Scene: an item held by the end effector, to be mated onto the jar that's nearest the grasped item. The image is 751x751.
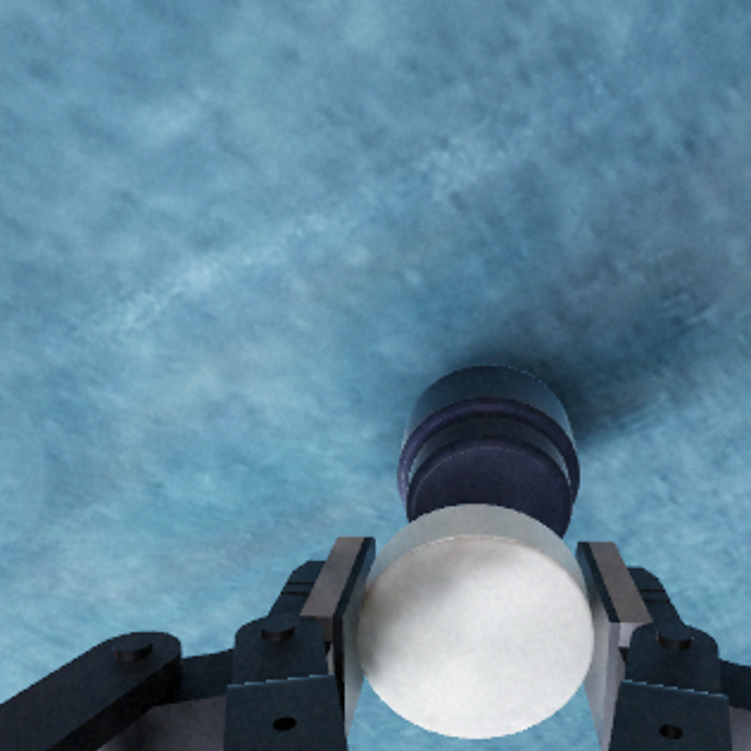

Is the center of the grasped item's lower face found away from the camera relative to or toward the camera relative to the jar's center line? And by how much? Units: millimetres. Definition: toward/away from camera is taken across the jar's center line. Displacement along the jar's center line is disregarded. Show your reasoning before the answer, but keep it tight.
Leading end at (475, 603), jar at (489, 513)
Gap along the axis ≈ 23.3 mm
Pushed straight on, it lands at (475, 529)
Its miss has a component of 15.6 px away from the camera
Scale that way ≈ 4.05 px/mm
Offset = 15.6 / 4.05 = 3.9 mm
Final answer: away, 3.9 mm
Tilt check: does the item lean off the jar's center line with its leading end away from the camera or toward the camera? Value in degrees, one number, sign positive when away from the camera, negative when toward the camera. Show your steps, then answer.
Leading end at (475, 603)
10 mm back along its center line: (475, 635)
If it were straight, that would be at (475, 641)
The difference has a component of 6.1 px toward the camera
At about 4.5 px/mm, that's 6.1 / 4.5 = 1.4 mm
Its rear end leans asin(1.4 / 10) = 8° that way, so its leading end points away from the camera
Final answer: 8
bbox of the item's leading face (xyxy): [365, 502, 586, 694]
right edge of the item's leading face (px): (586, 602)
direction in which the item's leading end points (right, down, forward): [0.01, -0.35, 0.94]
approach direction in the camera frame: [0.01, -0.47, 0.88]
